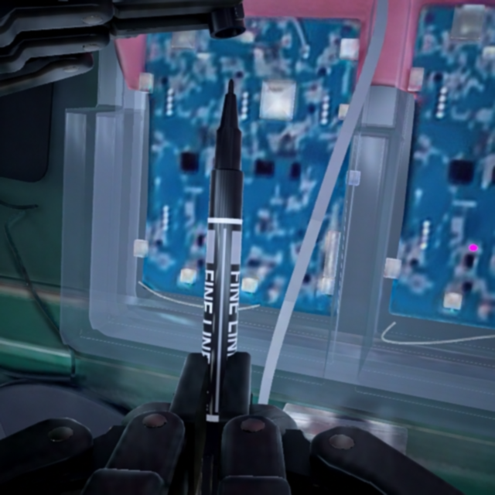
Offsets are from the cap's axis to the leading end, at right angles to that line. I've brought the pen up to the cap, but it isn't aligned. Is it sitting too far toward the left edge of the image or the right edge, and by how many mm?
The left edge, 1.1 mm
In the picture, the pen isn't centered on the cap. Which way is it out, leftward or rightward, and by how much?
Leftward, 1.1 mm
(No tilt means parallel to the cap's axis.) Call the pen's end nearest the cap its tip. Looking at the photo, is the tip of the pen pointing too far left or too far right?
It's pointing too far right.
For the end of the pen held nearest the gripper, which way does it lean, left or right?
left
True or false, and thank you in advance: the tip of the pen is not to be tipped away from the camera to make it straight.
True
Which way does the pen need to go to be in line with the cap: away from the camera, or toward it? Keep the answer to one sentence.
It needs to go away from the camera.
